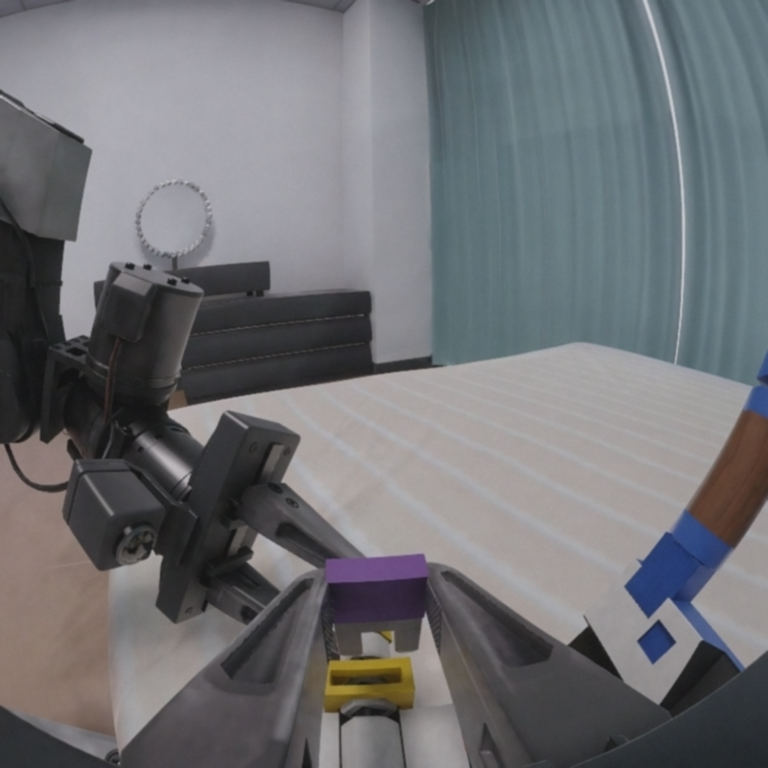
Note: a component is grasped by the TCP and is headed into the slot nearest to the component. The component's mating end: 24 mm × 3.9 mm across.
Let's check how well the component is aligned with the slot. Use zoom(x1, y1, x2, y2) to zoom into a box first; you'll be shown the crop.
zoom(290, 520, 480, 710)
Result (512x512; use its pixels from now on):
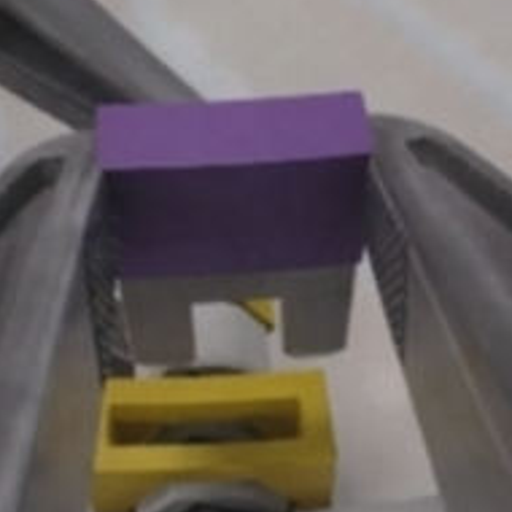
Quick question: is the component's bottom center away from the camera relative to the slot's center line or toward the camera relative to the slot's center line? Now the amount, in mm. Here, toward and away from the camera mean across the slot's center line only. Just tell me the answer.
toward, 0.6 mm
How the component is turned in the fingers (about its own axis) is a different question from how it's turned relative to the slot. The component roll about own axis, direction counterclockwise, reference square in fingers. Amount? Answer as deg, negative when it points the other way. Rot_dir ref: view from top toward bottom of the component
1.2
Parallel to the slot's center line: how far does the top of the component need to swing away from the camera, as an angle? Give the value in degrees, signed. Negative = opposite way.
3.6
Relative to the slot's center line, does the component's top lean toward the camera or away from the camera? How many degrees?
toward, 3.6°
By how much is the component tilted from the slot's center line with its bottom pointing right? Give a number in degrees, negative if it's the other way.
-0.1
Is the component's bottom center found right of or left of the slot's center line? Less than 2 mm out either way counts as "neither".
right
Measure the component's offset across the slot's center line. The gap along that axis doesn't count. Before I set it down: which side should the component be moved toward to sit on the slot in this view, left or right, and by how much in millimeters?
Left, 4.6 millimeters
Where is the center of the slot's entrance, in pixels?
(205, 423)
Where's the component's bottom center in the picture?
(239, 357)
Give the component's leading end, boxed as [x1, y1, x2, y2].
[140, 339, 337, 371]
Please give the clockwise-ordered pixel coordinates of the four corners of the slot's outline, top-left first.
(108, 405), (300, 397), (305, 436), (107, 445)
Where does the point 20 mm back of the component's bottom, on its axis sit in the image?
(236, 268)
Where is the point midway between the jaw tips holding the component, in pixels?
(233, 175)
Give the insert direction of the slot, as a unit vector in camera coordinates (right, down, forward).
[0.01, 0.96, 0.29]
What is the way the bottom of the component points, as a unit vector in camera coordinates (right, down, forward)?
[0.00, 0.94, 0.35]
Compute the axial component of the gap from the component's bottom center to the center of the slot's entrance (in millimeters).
17.8 mm
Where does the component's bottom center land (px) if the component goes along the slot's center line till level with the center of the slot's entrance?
(241, 425)
